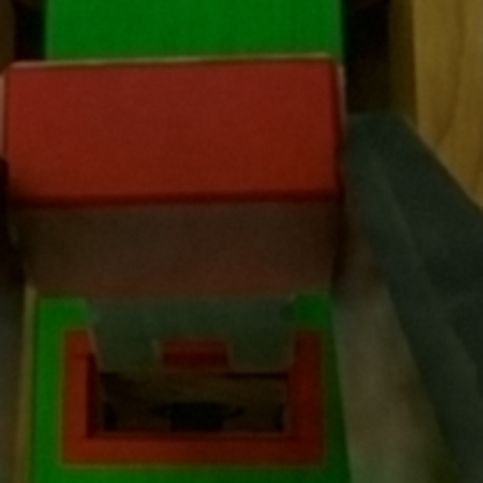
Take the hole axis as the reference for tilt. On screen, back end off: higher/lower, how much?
Higher, 3.7°
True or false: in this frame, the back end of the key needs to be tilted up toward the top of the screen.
False
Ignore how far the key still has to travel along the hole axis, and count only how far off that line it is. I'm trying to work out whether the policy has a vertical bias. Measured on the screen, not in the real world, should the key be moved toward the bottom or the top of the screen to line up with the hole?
Bottom
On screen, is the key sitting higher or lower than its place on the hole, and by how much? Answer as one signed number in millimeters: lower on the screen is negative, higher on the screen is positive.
+2 mm
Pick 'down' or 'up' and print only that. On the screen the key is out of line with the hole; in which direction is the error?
up
